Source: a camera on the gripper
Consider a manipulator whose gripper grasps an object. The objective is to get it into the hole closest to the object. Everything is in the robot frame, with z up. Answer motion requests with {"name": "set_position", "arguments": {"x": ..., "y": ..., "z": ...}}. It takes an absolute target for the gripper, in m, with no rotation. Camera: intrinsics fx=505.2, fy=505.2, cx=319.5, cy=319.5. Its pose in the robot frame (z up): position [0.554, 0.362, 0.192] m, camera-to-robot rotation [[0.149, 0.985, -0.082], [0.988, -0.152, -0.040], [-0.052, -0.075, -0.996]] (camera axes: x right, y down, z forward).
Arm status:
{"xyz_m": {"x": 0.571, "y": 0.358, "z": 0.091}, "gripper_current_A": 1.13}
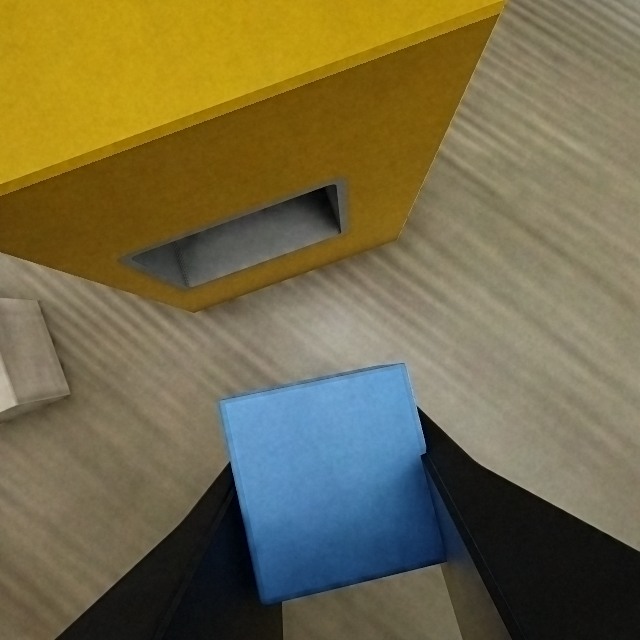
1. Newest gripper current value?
1.13 A

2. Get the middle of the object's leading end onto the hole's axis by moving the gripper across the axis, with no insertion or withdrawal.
{"name": "set_position", "arguments": {"x": 0.571, "y": 0.356, "z": 0.087}}
